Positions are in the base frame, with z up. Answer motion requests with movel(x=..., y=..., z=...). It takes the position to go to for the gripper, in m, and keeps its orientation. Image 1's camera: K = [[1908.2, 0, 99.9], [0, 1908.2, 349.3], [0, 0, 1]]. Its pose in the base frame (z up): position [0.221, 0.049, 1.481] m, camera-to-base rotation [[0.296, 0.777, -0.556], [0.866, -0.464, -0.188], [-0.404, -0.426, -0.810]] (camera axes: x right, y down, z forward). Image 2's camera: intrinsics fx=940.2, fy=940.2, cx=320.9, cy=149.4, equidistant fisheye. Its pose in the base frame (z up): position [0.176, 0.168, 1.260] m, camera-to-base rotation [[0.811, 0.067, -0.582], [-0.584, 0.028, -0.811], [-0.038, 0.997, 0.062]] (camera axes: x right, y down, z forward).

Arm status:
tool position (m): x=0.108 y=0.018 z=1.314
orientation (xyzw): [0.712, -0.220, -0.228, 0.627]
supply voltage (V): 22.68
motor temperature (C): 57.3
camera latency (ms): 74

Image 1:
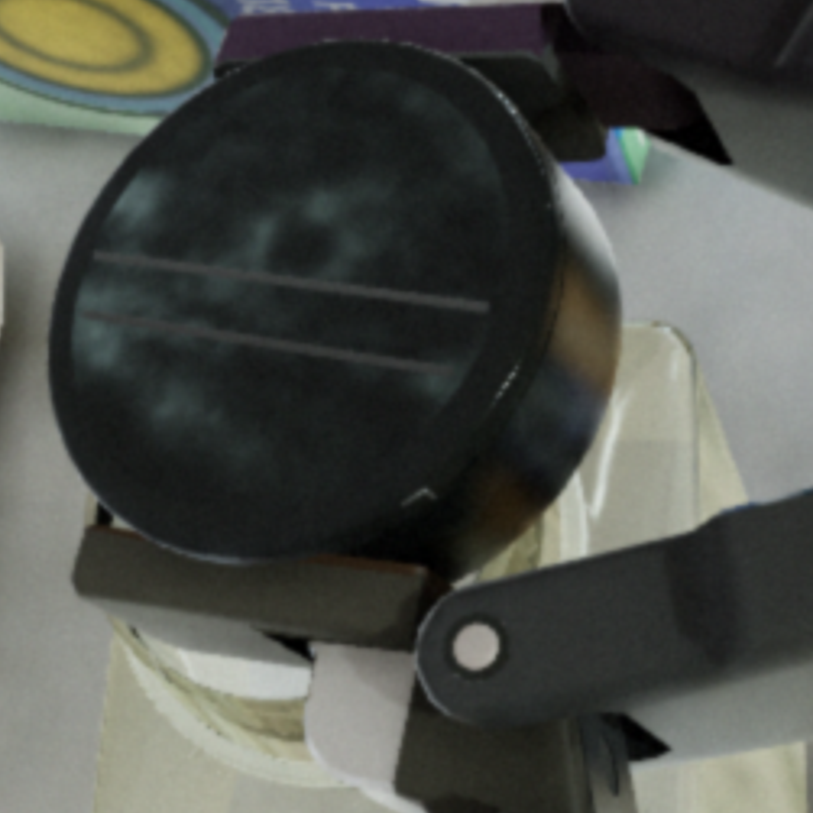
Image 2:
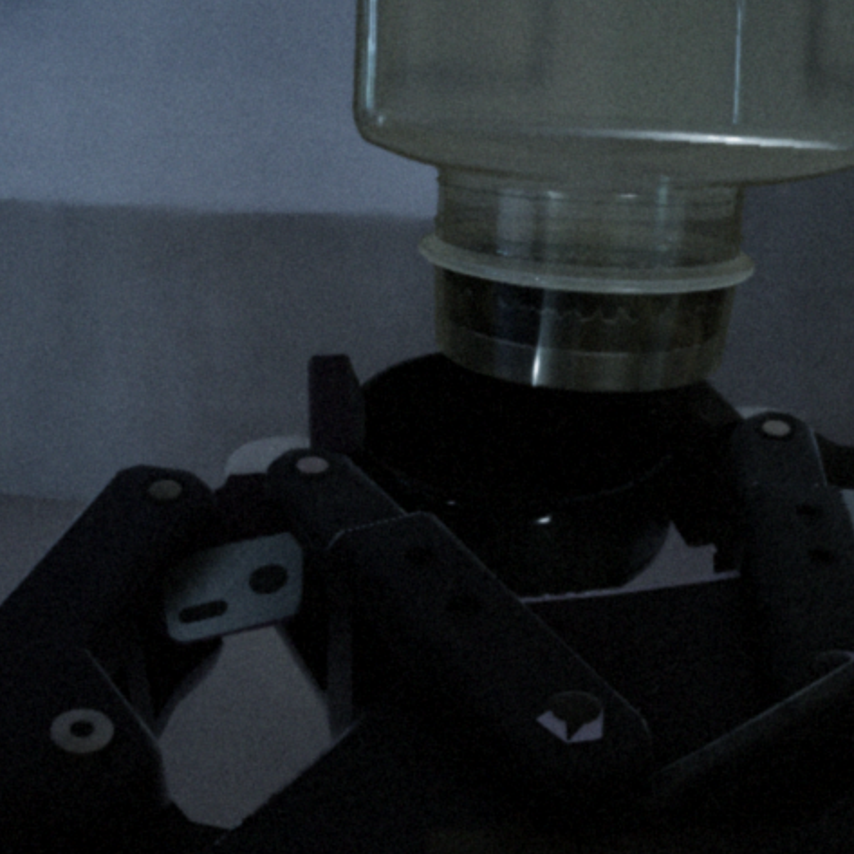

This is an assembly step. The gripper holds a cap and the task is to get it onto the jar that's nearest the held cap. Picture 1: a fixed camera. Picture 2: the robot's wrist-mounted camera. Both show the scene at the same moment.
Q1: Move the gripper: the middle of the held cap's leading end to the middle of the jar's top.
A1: movel(x=0.113, y=0.004, z=1.305)
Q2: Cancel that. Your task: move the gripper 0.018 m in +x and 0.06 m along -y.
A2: movel(x=0.126, y=-0.042, z=1.314)
